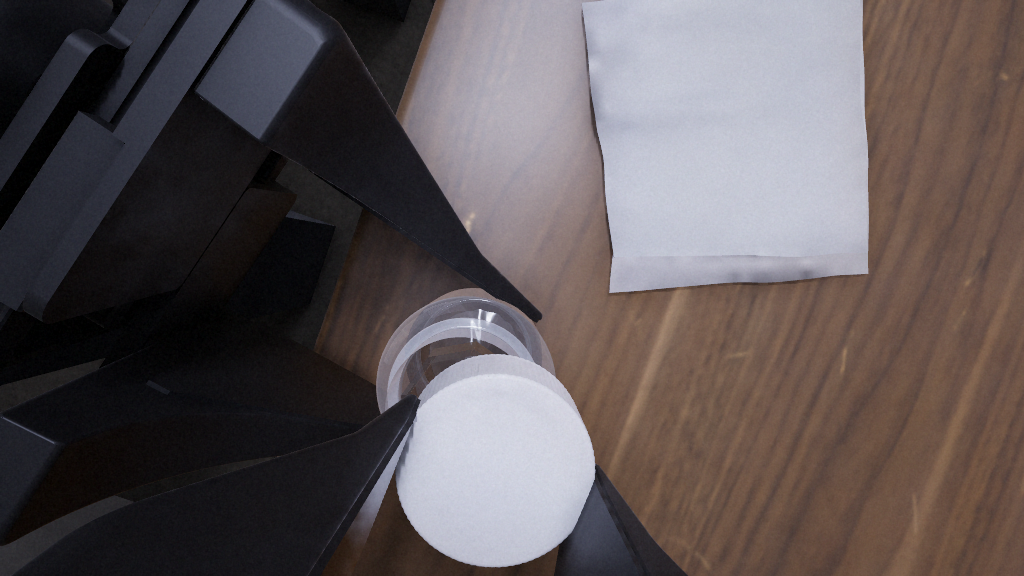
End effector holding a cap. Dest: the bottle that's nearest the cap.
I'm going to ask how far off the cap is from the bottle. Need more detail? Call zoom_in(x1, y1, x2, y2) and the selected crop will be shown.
zoom_in(320, 296, 600, 576)
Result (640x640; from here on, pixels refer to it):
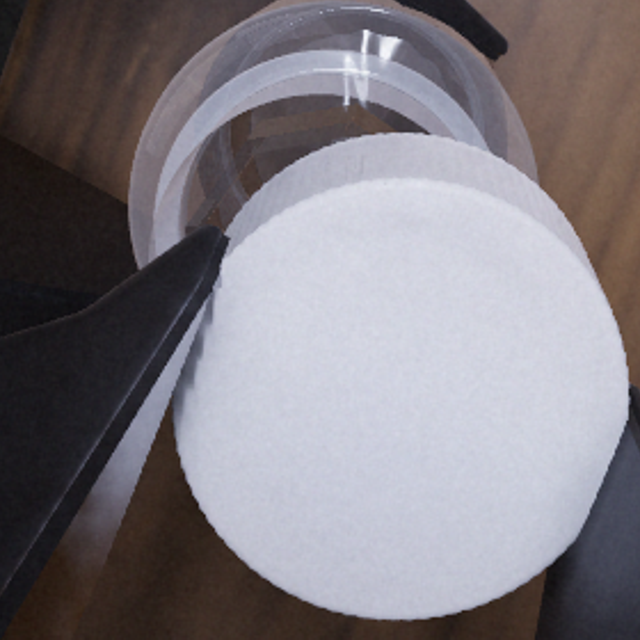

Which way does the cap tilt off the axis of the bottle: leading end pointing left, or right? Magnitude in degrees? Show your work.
Leading end at (400, 329)
10 mm back along its center line: (401, 369)
If it were straight, that would be at (400, 363)
The difference has a component of 1.6 px right
At about 11.71 px/mm, that's 1.6 / 11.71 = 0.1 mm
Its tail end leans asin(0.1 / 10) = 1° that way, so its leading end points left
Answer: 1 degree left

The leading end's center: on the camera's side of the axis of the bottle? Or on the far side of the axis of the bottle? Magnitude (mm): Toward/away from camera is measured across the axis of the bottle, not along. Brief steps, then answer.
Leading end at (400, 329), bottle at (323, 258)
Gap along the axis ≈ 3.5 mm
Pushed straight on, it lands at (400, 318)
Its miss has a component of 52.3 px away from the camera
Scale that way ≈ 10.45 px/mm
Offset = 52.3 / 10.45 = 5.0 mm
Answer: 5.0 mm to the far side

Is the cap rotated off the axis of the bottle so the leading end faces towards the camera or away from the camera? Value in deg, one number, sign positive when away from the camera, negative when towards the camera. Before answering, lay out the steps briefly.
If it were straight, the cap would be seen about 17° from end-on
It's seen about 19° from end-on
Its tail end leans 19 - 17 = 2° away from the camera, so its leading end points towards the camera
Answer: -2
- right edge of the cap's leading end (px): (598, 347)
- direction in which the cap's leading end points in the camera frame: [-0.03, -0.10, 0.99]
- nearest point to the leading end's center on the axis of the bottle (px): (320, 267)
